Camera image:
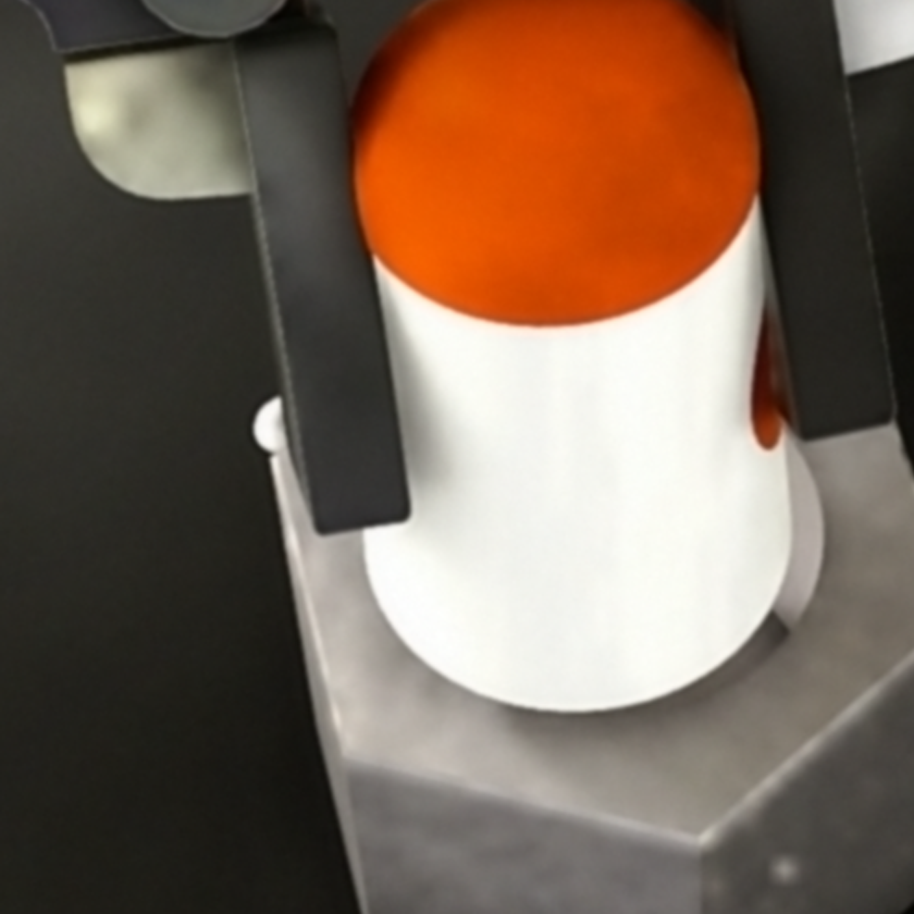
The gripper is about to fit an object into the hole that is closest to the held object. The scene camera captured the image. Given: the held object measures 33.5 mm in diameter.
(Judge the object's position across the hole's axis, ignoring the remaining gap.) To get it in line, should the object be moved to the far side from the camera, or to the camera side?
To the far side from the camera, 5.7 mm.

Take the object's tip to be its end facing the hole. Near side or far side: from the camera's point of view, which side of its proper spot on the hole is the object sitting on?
Near side

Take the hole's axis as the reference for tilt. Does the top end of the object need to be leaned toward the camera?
Yes

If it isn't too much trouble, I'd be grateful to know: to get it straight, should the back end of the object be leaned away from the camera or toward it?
Toward

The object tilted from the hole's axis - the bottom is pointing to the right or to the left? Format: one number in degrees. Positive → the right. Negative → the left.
0

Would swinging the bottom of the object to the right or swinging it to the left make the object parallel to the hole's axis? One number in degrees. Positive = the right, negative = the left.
0
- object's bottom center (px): (577, 540)
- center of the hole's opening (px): (609, 532)
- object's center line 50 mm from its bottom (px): (549, 115)
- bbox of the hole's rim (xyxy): [397, 357, 823, 717]
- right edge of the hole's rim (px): (822, 522)
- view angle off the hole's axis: 32°
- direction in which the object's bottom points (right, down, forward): [0.10, 0.59, 0.80]
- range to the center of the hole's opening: 33.3 cm
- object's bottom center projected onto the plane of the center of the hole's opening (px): (580, 594)
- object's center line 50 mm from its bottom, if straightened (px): (555, 156)
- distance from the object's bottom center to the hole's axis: 6.3 mm
